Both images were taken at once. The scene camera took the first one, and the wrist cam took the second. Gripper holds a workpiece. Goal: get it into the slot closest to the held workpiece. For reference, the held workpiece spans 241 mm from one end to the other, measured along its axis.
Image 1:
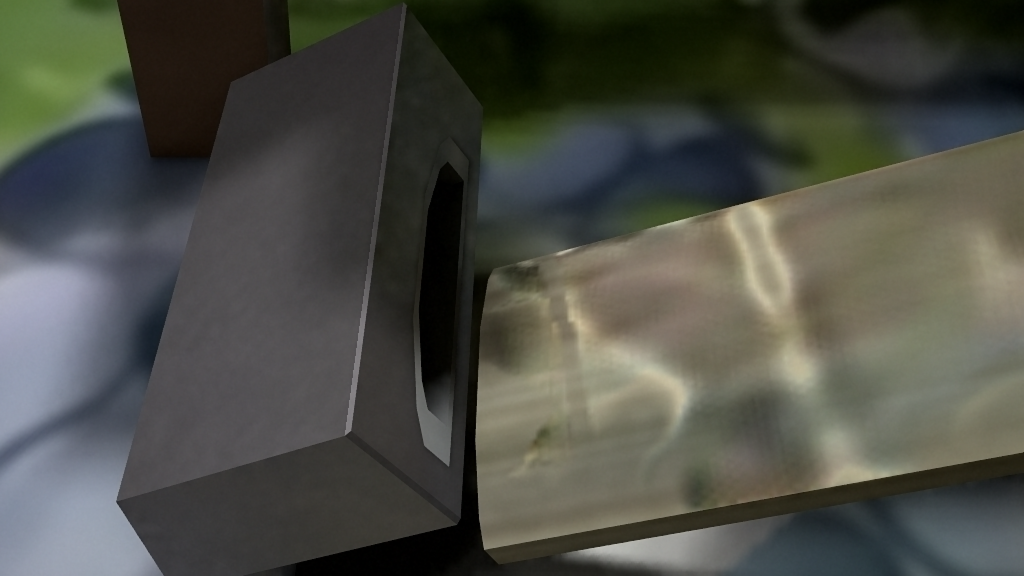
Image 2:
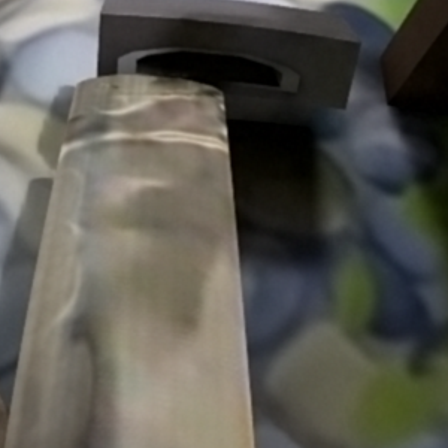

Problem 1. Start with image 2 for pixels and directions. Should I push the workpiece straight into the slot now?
No. Tilt the workpiece's tail end 6° toward the viewer, pivoting on its leading end. Shift the workpiece 19.2 mm to the right and 5.4 mm toward the viewer. Then slide it straight in.
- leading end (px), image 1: (490, 397)
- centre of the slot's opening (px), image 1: (440, 275)
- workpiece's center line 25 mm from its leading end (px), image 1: (661, 359)
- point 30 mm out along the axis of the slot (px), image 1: (625, 211)
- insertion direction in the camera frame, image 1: [-0.88, 0.29, 0.39]
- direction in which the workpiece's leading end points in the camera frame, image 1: [-0.92, 0.24, 0.32]
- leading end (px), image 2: (149, 87)
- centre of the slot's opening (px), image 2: (209, 66)
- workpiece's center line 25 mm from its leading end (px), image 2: (147, 121)
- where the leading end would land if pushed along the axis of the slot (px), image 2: (150, 82)
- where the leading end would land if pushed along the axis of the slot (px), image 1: (460, 406)
